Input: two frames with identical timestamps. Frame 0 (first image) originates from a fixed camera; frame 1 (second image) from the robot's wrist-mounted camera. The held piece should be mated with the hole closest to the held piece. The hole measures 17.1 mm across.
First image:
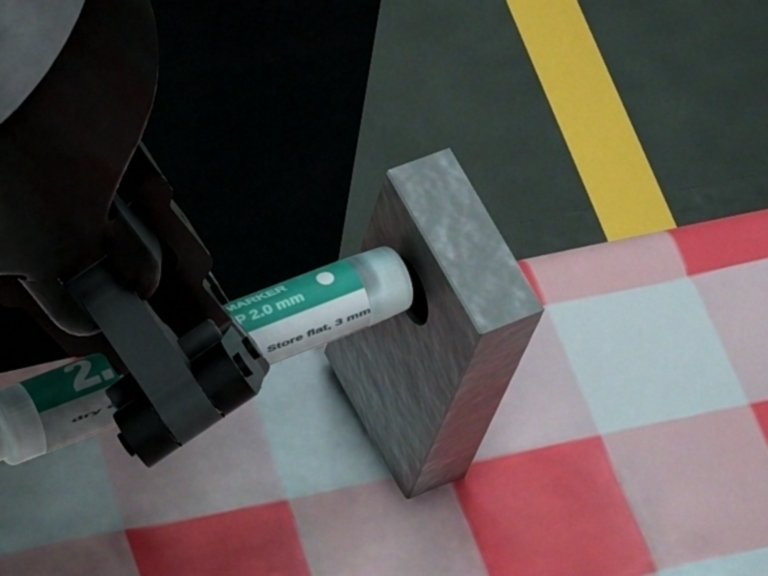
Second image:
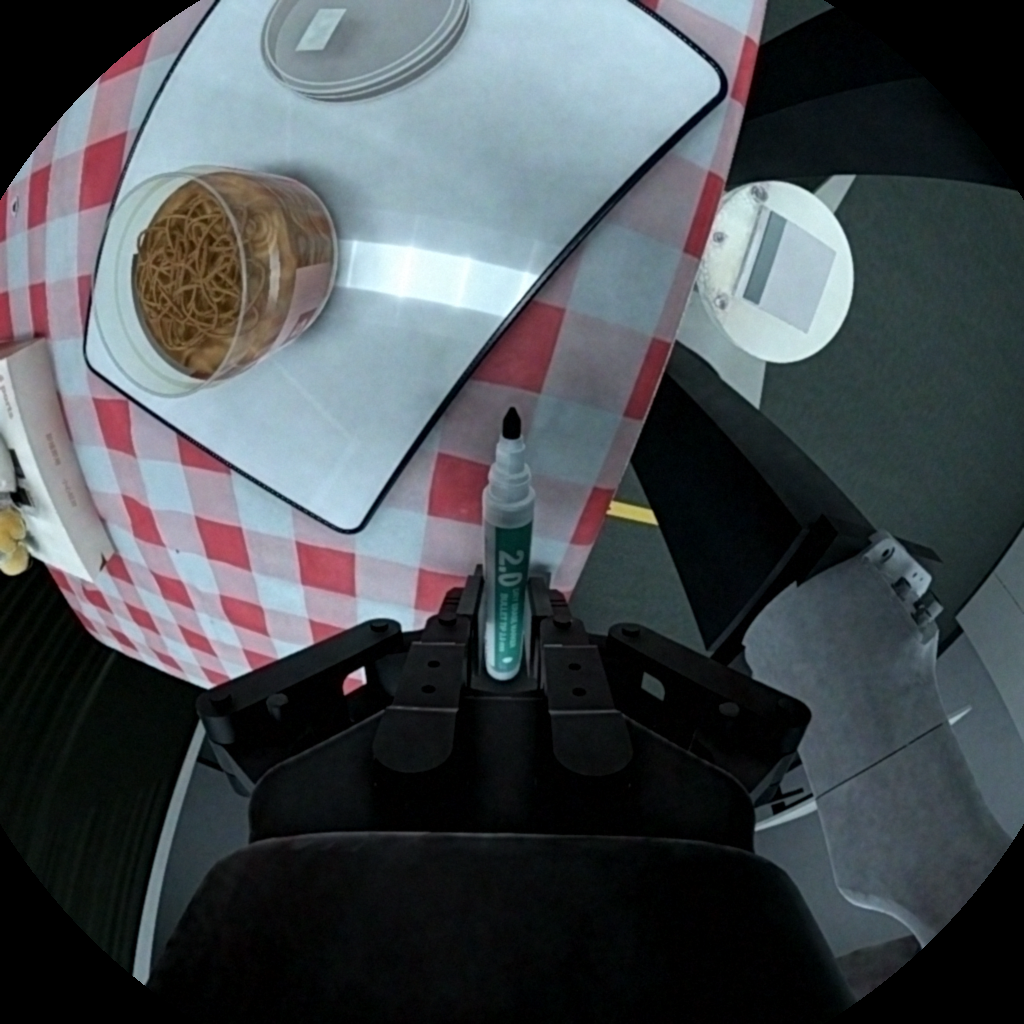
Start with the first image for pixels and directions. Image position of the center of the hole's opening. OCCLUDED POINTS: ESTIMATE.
(409, 290)
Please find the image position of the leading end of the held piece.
(399, 276)
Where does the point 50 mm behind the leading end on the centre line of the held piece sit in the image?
(202, 352)
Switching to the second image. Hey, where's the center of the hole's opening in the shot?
(499, 661)
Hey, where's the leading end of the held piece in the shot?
(502, 667)
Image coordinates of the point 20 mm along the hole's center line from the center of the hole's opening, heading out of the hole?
(500, 638)
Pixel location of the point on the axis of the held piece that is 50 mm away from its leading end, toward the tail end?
(505, 598)
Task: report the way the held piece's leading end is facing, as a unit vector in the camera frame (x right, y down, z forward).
[-0.03, 0.80, 0.60]
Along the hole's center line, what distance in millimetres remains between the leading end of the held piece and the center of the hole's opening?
2.4 mm
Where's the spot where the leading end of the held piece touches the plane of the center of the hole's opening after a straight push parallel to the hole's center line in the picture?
(502, 669)
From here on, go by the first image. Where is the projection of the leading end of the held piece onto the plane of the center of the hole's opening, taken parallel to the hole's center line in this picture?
(408, 272)
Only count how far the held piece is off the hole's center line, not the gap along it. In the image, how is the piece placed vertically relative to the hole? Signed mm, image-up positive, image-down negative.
+3.8 mm
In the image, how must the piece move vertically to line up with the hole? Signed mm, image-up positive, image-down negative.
-3.8 mm
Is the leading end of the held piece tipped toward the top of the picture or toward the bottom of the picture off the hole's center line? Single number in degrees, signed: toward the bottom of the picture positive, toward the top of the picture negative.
0
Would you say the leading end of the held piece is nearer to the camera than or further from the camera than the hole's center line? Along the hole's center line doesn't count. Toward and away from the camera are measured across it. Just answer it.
Nearer
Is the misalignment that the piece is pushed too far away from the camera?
No
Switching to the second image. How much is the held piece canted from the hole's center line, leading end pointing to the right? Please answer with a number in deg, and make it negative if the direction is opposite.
0
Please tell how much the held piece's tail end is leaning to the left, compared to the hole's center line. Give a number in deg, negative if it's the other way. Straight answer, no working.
0
